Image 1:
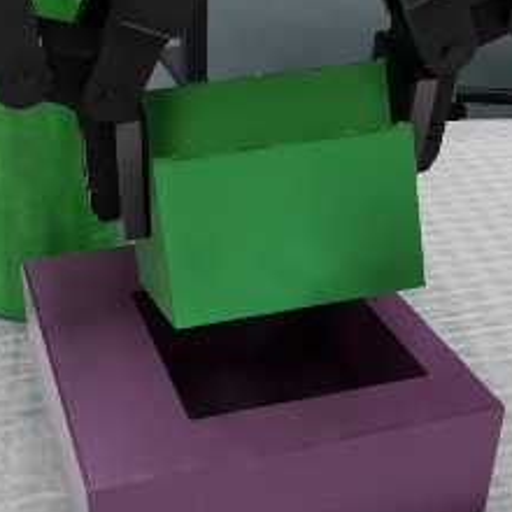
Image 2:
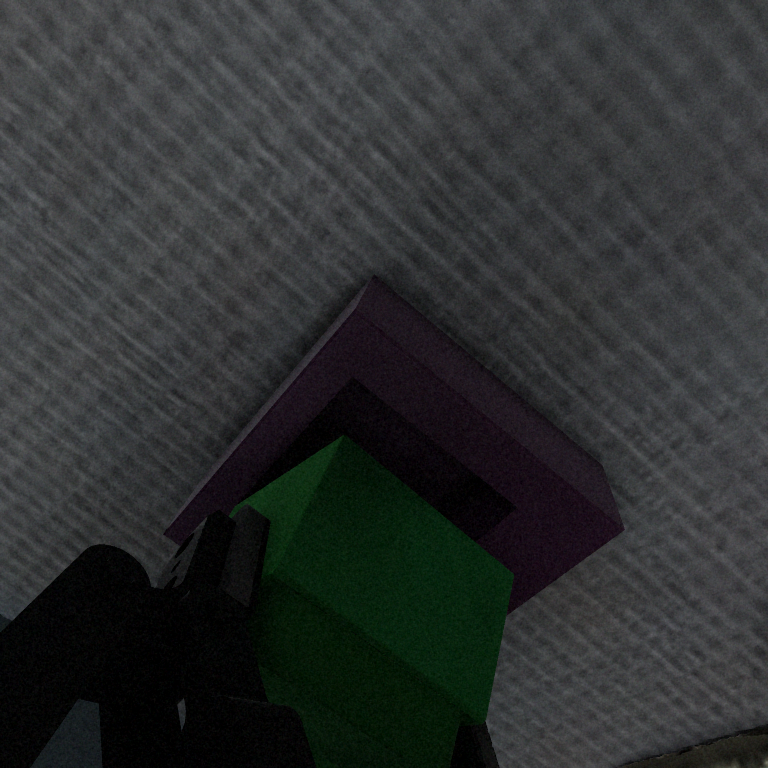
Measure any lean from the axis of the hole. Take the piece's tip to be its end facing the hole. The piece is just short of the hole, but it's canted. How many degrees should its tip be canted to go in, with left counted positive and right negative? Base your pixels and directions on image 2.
+8°
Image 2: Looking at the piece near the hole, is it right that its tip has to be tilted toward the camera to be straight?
No
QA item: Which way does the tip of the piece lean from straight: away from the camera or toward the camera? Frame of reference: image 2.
The tip leans 19° toward the camera.
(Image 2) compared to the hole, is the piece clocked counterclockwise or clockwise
clockwise
